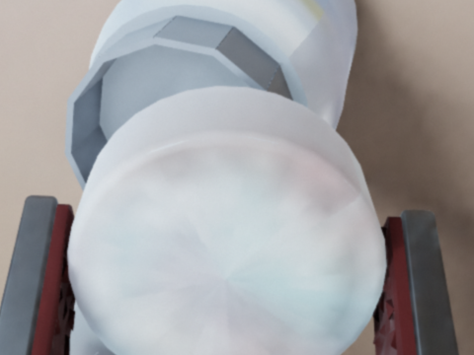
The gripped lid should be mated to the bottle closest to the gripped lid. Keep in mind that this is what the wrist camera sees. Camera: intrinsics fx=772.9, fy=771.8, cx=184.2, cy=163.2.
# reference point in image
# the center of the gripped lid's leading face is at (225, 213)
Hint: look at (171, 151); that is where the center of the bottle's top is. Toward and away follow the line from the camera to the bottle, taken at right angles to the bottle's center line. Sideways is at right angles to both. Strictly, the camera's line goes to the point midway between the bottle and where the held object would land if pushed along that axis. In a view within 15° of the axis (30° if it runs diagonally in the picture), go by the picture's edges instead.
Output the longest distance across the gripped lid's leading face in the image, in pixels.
280 px
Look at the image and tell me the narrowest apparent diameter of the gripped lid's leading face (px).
238 px
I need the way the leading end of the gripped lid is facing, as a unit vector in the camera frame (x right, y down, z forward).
[0.05, -0.47, 0.88]
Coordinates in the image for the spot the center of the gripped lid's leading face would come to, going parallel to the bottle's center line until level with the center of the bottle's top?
(236, 189)
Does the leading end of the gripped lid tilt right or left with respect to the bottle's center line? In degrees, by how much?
left, 12 deg
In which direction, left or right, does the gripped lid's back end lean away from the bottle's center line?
right
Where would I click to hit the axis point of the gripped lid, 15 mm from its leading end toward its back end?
(225, 261)
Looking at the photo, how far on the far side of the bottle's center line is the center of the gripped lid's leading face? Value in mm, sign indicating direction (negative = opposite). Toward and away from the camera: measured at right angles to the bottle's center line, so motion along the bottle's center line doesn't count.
0.2
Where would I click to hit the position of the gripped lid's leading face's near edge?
(293, 97)
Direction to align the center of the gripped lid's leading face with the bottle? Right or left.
left
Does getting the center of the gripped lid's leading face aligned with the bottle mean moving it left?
yes
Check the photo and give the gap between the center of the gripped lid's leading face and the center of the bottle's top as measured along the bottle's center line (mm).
10.1 mm
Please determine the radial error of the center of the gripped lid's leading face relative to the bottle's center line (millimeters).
14.8 mm
